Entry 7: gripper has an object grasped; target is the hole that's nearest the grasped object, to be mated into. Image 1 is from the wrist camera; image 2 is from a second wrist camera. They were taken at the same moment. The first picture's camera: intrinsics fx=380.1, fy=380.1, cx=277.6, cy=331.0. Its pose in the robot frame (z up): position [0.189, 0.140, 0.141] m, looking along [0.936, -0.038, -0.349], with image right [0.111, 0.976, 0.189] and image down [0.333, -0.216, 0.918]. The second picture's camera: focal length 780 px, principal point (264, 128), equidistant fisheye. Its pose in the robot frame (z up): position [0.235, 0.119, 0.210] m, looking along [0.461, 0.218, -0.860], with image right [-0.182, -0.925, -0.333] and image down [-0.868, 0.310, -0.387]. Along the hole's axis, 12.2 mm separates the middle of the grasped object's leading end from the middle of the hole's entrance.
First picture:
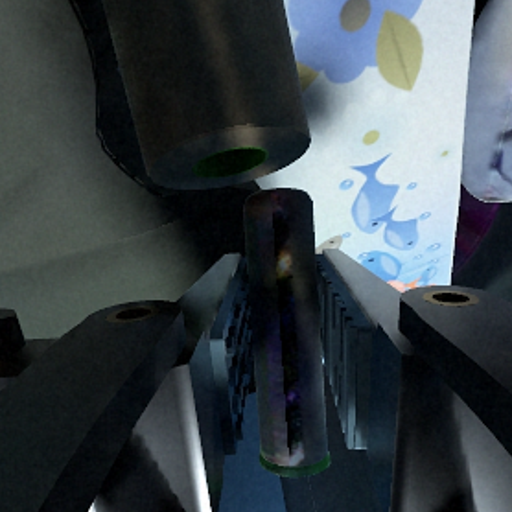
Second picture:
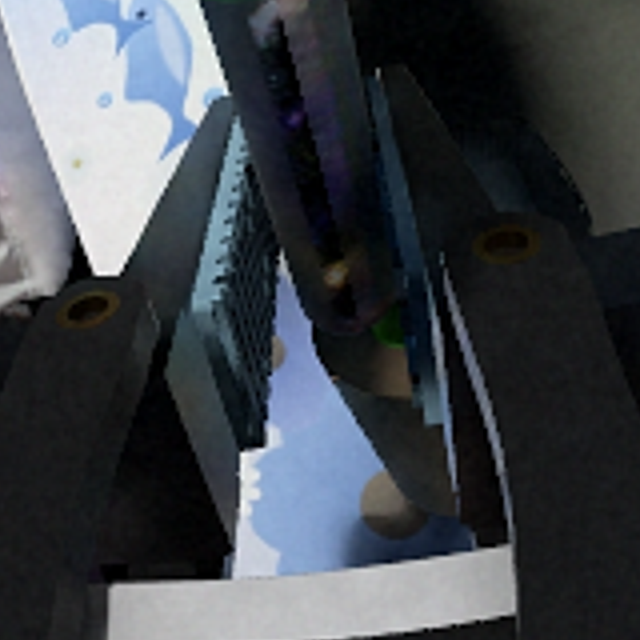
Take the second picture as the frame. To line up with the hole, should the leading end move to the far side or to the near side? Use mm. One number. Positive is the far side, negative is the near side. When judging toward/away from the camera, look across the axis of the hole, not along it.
2.7

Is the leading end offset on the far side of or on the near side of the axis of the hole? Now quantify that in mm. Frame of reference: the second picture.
2.7 mm to the near side

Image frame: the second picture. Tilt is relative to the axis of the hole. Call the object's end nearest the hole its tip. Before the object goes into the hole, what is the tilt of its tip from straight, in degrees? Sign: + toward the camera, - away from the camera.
-6°

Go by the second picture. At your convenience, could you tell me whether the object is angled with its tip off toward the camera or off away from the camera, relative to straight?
Away

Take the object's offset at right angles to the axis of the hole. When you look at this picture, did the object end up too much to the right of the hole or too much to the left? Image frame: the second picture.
left

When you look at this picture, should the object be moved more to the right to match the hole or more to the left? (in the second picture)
right

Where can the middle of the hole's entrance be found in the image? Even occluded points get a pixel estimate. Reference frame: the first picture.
(231, 163)

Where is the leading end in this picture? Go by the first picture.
(277, 198)

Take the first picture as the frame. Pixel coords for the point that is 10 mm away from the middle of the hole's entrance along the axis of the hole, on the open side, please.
(240, 201)

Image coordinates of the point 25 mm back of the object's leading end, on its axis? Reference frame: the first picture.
(282, 296)

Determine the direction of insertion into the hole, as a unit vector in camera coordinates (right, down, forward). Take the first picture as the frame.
[-0.22, -0.97, -0.13]

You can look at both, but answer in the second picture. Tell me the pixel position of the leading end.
(350, 295)

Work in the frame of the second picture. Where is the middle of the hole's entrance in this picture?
(415, 301)

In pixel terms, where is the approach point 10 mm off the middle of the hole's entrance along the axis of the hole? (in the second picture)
(402, 268)

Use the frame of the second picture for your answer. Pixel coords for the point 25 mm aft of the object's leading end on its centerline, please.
(327, 199)

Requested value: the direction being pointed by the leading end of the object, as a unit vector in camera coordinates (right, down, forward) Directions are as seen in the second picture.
[0.22, 0.75, 0.62]

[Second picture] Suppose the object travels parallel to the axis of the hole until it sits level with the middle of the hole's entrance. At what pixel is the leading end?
(369, 334)

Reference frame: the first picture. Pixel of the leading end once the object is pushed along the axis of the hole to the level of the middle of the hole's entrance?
(266, 148)

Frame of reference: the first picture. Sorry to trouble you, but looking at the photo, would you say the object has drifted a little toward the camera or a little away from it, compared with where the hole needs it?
toward

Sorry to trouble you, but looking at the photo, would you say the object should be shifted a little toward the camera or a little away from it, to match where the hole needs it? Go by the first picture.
away
